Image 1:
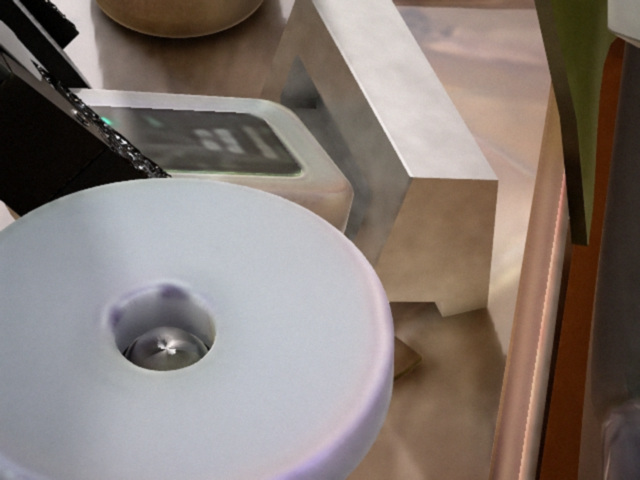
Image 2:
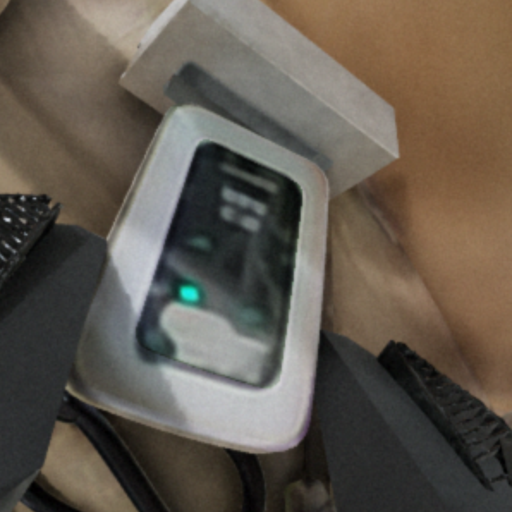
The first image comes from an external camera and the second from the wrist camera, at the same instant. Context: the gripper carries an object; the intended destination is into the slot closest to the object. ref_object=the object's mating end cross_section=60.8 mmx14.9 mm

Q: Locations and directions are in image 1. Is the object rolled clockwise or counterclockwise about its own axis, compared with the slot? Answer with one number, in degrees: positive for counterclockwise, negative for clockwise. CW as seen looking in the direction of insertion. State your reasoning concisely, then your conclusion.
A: Across its leading end, its midline runs from (314, 190) to (326, 146)
Matched to the slot, that would run from (312, 187) to (327, 149)
So it's rolled about 11° counterclockwise
Answer: 11
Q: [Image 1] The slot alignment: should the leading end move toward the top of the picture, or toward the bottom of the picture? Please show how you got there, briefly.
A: Leading end at (320, 168), slot at (323, 146)
Gap along the axis ≈ 0.5 mm
Pushed straight in, it lands at (321, 168)
Its miss has a component of 22.3 px toward the bottom of the picture
Scale that way ≈ 3.55 px/mm
Offset = 22.3 / 3.55 = 6.3 mm
Answer: up
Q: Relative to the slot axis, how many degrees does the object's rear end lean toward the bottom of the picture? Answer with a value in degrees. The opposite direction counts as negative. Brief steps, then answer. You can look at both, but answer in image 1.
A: Leading end at (320, 168)
30 mm back along its center line: (223, 164)
If it were straight, that would be at (223, 165)
The difference has a component of 0.7 px toward the top of the picture
At about 3.61 px/mm, that's 0.7 / 3.61 = 0.2 mm
Its rear end leans asin(0.2 / 30) = 0° that way
Answer: 0
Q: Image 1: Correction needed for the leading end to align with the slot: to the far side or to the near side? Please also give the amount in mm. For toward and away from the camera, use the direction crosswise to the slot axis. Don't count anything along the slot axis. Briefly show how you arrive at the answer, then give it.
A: Image 1: leading end at (320, 168), slot at (323, 146)
Image 2: leading end at (247, 143), slot at (250, 129)
Let g be the gap along the axis, d the offset away from image 1's camera, and s the offset downward in image 1
s ≈ 6.3 mm
In image 1 it looks 0.8 mm out along the axis: 0.89 g + 0.45 d = 0.8
In image 2 it looks 0.0 mm across the axis (right is positive): -0.99 d + 0.14 s = 0.0
Solving: g = 0.4 mm, d = 0.9 mm
Answer: near side, 0.9 mm
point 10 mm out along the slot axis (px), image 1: (291, 145)
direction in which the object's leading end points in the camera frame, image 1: [0.90, 0.02, 0.44]
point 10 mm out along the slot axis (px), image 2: (245, 150)
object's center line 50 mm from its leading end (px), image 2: (217, 268)
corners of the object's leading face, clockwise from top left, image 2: (189, 97), (319, 161), (298, 182), (173, 123)
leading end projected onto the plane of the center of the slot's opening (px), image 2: (247, 142)
